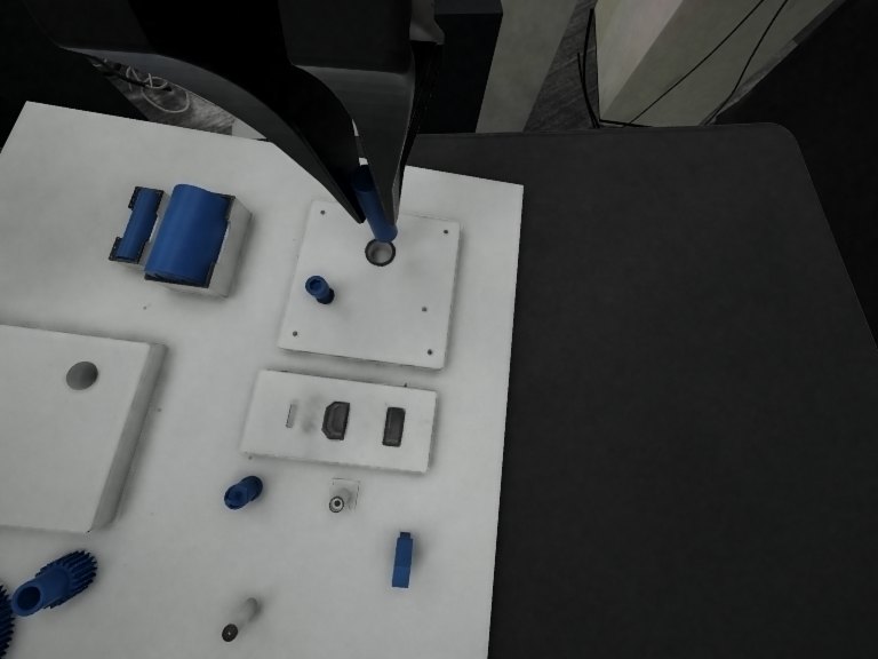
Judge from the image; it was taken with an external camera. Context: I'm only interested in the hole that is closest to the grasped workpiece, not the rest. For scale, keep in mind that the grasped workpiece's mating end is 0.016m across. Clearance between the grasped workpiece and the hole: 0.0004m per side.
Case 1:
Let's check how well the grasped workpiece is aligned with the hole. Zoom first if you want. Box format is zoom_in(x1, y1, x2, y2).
zoom_in(320, 150, 460, 290)
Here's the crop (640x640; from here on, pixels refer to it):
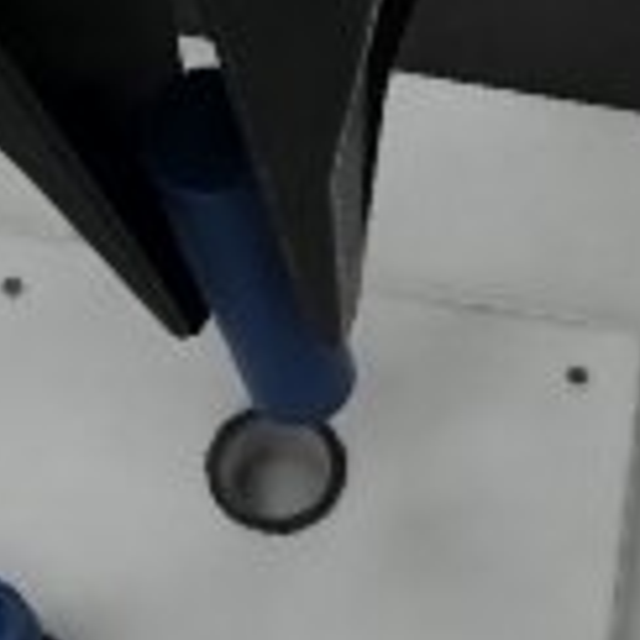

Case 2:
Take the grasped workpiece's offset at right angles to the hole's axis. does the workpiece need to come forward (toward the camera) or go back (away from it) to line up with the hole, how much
forward, 2.8 mm

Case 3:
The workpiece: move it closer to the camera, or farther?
Closer

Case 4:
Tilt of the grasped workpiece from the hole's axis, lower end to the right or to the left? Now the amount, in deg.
4° right

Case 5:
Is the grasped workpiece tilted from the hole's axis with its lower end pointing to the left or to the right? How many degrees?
4° right

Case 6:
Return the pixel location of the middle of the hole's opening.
(276, 466)

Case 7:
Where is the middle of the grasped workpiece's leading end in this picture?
(300, 376)

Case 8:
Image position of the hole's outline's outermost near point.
(287, 517)

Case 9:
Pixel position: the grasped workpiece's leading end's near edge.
(312, 427)

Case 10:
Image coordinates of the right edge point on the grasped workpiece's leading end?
(355, 364)

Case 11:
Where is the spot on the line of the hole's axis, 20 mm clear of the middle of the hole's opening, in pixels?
(258, 402)

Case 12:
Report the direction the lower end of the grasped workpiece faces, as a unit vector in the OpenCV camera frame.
[-0.01, 0.18, 0.98]

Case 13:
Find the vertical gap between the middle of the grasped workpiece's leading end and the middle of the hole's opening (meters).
0.0199

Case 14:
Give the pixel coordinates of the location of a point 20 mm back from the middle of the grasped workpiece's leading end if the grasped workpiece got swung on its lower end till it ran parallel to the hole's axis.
(284, 294)
